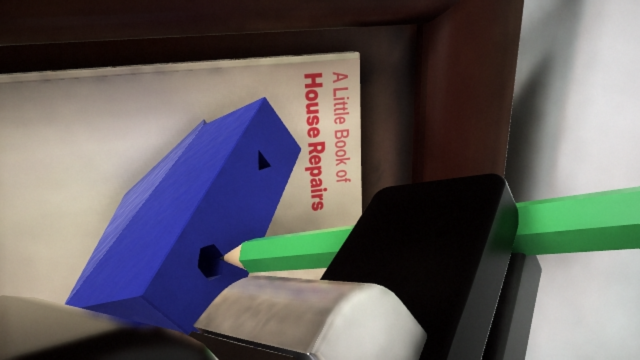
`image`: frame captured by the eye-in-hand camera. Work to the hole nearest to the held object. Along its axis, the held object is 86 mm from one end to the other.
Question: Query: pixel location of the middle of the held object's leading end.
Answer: [220, 258]
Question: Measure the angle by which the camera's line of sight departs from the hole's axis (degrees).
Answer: 44°
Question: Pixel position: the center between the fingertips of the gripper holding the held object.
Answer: [453, 222]
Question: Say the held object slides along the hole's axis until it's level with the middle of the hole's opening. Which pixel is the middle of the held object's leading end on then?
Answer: [216, 259]
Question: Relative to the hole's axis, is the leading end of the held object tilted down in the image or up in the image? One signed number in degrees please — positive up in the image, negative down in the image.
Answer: +5
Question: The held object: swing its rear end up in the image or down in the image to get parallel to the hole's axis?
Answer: Up
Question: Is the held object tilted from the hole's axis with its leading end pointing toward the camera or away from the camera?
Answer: Away
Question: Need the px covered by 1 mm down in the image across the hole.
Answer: 4.2
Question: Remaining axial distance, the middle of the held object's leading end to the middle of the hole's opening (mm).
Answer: 1 mm
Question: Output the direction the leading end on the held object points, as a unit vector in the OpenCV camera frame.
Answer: [-0.77, 0.18, 0.61]
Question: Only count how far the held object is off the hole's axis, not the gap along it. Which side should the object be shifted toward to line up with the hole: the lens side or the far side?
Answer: the lens side
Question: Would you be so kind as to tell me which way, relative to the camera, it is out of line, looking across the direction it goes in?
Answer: Away from the camera
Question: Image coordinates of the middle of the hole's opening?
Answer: [211, 261]
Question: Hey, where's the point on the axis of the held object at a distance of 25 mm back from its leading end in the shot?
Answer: [296, 250]
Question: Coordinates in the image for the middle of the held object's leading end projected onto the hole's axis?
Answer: [215, 261]
